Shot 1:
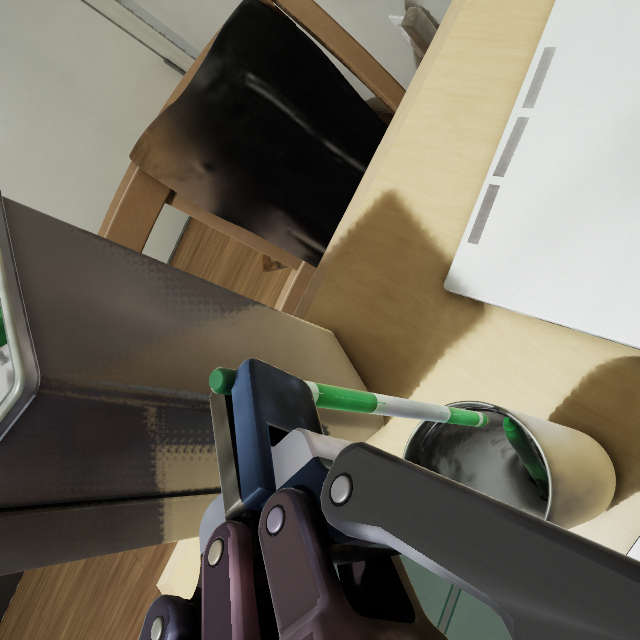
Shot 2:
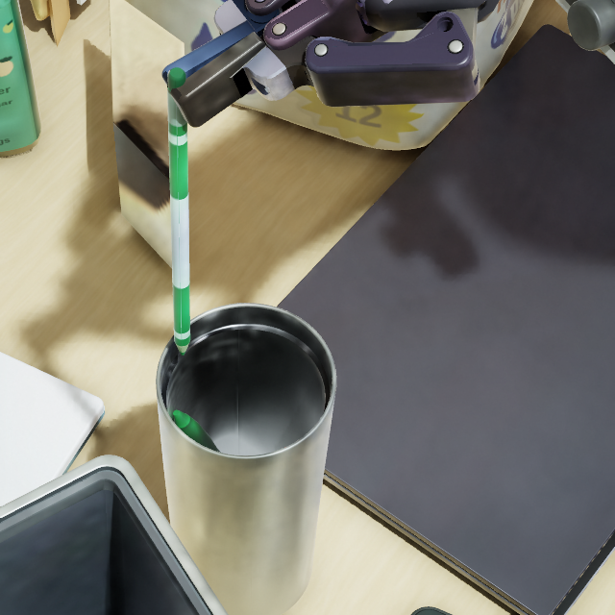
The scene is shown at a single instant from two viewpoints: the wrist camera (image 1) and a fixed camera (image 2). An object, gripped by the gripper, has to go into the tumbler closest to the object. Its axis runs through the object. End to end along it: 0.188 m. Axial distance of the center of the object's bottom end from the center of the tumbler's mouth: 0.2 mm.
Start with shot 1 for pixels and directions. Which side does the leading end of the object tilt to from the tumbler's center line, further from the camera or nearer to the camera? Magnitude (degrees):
0°
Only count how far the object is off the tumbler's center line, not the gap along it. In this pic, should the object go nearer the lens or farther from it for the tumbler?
Farther
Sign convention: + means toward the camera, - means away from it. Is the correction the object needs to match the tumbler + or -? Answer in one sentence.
The correction is -.
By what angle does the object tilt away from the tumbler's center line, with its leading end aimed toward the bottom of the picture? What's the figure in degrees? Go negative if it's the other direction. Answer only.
-1
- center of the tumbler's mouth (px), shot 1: (469, 478)
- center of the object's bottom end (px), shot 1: (488, 420)
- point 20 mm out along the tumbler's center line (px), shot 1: (453, 479)
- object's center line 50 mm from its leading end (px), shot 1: (448, 414)
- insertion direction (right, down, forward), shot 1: [0.60, 0.21, 0.77]
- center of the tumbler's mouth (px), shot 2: (246, 378)
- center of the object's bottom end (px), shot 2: (182, 353)
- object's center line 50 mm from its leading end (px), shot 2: (181, 290)
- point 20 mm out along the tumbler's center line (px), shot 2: (246, 354)
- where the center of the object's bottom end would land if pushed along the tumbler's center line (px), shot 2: (182, 354)
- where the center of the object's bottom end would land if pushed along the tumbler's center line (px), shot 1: (488, 420)
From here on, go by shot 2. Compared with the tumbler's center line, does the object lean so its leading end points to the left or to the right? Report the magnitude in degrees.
left, 1°
